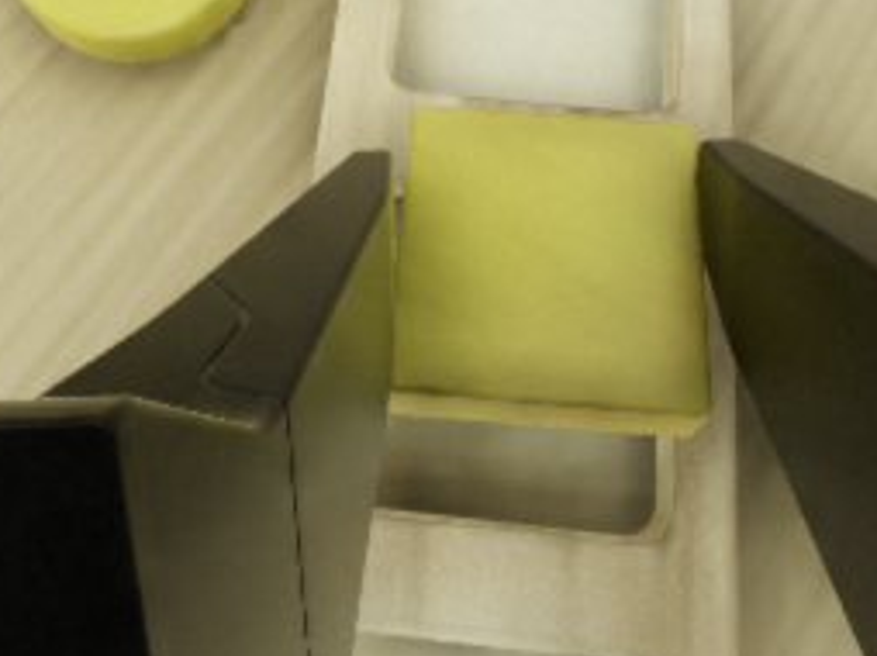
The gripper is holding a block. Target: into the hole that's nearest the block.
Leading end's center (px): (542, 280)
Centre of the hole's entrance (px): (510, 347)
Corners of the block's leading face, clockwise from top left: (414, 144), (676, 162), (692, 440), (386, 416)
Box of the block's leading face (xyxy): [386, 144, 692, 440]

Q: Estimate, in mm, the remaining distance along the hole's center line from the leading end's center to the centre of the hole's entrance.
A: Can't tell exactly from nearly end-on: about 5 to 19 mm. A side view would help.
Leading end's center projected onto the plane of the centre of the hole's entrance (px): (535, 294)
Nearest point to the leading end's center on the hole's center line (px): (515, 337)

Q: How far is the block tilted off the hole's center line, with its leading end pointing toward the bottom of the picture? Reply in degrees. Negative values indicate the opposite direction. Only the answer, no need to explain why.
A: 11

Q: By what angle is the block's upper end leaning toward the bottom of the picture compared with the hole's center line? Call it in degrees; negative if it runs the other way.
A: -11

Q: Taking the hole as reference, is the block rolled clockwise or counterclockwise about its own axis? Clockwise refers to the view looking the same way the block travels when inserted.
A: Counterclockwise

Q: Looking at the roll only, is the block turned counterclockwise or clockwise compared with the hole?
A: Counterclockwise

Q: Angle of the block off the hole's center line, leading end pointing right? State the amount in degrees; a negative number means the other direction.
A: -1

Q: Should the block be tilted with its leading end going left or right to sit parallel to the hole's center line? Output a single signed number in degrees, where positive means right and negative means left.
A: 1

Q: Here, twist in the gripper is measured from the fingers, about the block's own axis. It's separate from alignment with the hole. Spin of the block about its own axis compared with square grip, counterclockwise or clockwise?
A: Clockwise

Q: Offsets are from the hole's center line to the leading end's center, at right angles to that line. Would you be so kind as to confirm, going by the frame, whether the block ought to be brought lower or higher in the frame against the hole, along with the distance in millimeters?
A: Lower, 6.1 mm
